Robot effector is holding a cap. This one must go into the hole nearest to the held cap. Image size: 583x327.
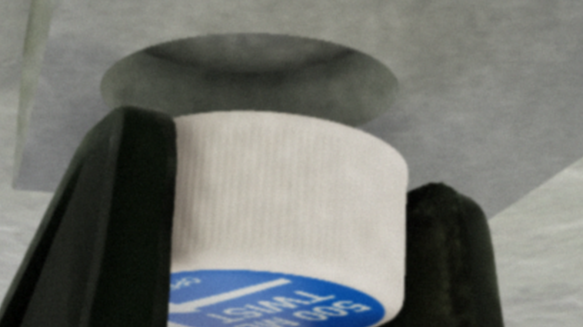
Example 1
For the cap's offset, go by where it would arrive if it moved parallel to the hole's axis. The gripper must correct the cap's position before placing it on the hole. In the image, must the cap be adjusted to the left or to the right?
To the left
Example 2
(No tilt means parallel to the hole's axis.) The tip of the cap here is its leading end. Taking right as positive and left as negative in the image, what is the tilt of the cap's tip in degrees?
3.3°
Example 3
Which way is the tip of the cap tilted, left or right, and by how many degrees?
Right, 3.3 degrees
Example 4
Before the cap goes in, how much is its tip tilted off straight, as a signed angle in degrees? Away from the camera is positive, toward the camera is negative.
+2.2°
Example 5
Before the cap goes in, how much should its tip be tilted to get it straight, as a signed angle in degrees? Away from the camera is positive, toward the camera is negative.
-2.2°
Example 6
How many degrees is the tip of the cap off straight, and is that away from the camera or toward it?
2.2°, away from the camera
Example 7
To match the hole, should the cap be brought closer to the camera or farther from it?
Closer
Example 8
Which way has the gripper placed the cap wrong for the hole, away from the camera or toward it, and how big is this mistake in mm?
Away from the camera, 2.8 mm.
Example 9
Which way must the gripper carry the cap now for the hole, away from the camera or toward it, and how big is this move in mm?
Toward the camera, 2.8 mm.
